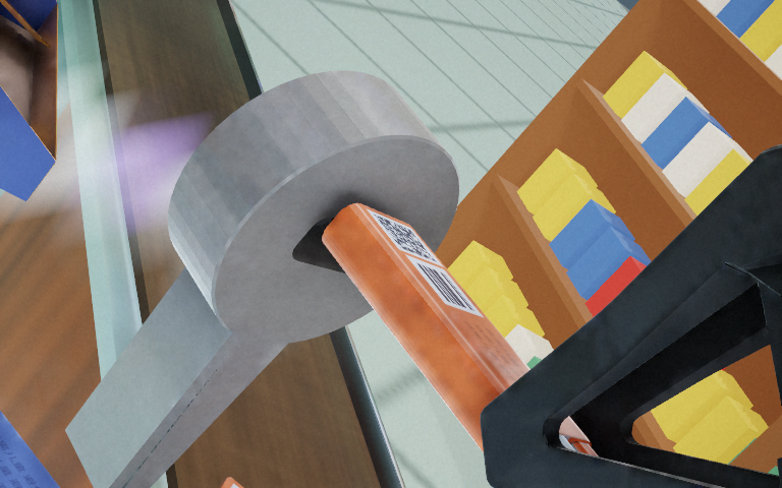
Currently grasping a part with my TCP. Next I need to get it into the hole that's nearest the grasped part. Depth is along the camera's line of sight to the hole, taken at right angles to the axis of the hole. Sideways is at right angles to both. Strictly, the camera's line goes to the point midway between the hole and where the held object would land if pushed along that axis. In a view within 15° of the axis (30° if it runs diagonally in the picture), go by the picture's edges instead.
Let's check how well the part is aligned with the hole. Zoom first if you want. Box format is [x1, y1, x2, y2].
[160, 98, 550, 488]
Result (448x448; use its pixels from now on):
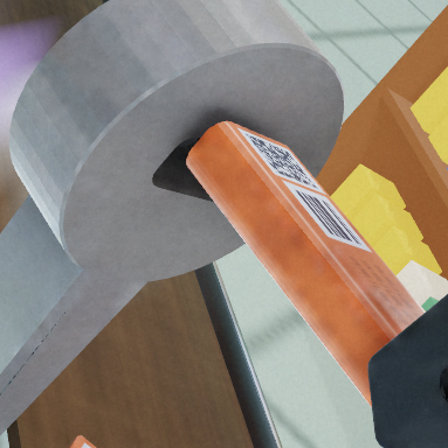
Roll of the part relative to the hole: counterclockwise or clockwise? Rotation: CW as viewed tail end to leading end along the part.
clockwise
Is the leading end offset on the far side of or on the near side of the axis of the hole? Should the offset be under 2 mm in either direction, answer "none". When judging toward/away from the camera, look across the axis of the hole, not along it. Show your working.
Leading end at [237, 154], hole at [208, 171]
Gap along the axis ≈ 5.4 mm
Pushed straight in, it lands at [223, 136]
Its miss has a component of 19.7 px to the near side
Scale that way ≈ 2.86 px/mm
Offset = 19.7 / 2.86 = 6.9 mm
So: near side
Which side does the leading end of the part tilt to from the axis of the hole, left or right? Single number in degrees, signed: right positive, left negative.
-2
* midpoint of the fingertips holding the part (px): [415, 400]
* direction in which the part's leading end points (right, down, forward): [-0.52, -0.64, 0.57]
